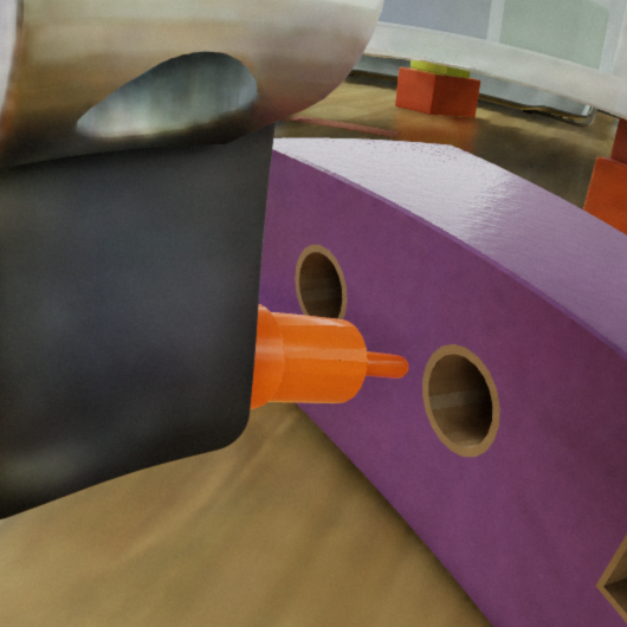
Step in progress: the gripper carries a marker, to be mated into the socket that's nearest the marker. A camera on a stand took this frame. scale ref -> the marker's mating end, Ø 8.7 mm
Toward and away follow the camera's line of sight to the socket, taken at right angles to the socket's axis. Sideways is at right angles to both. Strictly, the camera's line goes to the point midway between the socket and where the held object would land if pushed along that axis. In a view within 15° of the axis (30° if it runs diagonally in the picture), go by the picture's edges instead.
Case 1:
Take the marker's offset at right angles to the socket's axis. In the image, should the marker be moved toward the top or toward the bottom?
Bottom

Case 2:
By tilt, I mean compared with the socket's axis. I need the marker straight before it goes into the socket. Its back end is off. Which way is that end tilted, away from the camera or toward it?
Toward the camera.

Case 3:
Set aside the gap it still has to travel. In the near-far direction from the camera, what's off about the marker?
It's too near the camera.

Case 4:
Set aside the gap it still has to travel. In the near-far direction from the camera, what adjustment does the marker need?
Move it farther from the camera.

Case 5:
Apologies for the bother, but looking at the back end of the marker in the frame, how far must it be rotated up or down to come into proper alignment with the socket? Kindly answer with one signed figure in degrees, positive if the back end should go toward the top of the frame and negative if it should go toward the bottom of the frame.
-8.9°

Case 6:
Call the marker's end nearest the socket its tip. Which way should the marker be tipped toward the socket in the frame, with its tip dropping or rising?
rising
